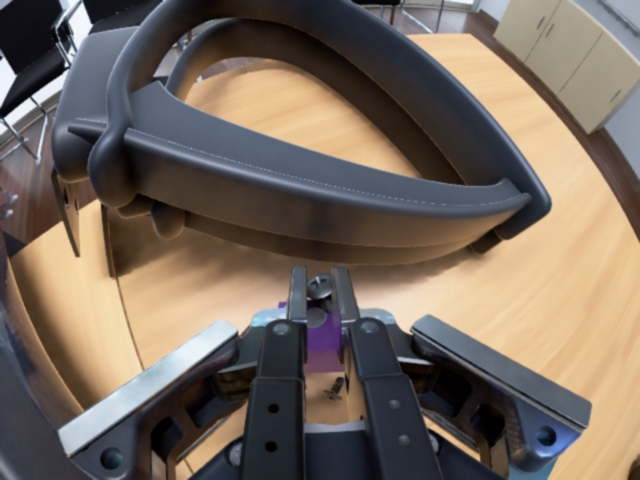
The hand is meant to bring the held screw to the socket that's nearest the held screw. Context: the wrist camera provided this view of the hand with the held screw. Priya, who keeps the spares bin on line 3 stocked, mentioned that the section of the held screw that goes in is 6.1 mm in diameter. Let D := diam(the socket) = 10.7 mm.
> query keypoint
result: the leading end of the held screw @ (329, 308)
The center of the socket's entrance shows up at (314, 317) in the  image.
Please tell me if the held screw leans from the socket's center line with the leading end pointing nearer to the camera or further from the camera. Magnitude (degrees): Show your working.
Leading end at (329, 308)
10 mm back along its center line: (323, 294)
If it were straight, that would be at (324, 296)
The difference has a component of 2.0 px further from the camera
At about 1.77 px/mm, that's 2.0 / 1.77 = 1.1 mm
Its back end leans asin(1.1 / 10) = 6° that way, so its leading end points nearer to the camera
So: nearer, 6°
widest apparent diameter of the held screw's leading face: 13 px
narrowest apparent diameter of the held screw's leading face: 10 px
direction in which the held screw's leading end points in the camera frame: [0.28, 0.78, 0.57]
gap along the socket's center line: 2.1 mm
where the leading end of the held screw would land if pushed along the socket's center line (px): (330, 311)
